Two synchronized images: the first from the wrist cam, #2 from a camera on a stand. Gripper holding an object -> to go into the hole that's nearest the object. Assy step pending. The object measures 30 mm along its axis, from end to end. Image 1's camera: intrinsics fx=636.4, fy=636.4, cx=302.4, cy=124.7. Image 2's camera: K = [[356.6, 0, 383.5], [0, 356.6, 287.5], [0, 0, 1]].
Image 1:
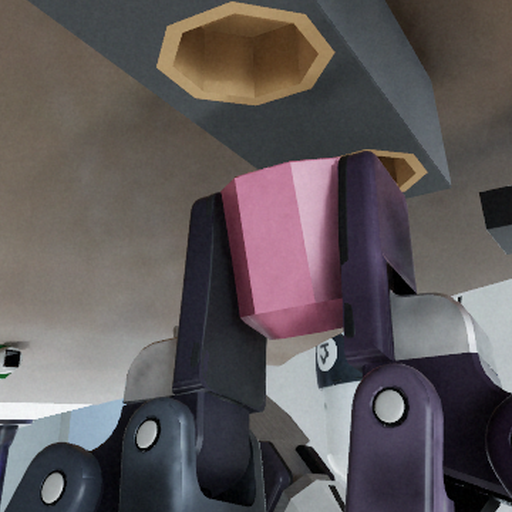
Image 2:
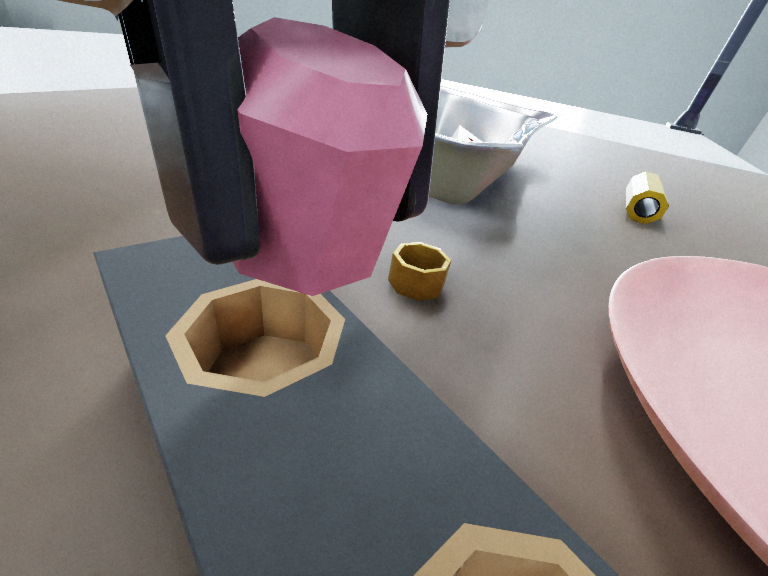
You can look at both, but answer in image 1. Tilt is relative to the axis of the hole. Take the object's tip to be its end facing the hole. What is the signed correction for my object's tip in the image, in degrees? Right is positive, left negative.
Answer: 7°
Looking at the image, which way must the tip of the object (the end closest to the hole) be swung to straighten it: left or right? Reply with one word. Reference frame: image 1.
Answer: right
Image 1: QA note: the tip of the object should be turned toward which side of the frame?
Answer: Right
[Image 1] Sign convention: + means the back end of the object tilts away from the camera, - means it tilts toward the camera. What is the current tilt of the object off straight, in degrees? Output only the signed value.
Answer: +13
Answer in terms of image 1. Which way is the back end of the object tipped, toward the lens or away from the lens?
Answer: Away from the lens
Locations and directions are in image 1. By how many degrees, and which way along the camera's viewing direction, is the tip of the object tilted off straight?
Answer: 13° toward the camera
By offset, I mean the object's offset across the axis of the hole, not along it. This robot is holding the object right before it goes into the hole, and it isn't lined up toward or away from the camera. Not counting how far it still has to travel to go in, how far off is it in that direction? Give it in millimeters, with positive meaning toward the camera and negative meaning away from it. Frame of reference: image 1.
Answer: -4.1 mm
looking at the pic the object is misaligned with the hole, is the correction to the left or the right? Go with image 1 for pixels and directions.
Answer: to the left
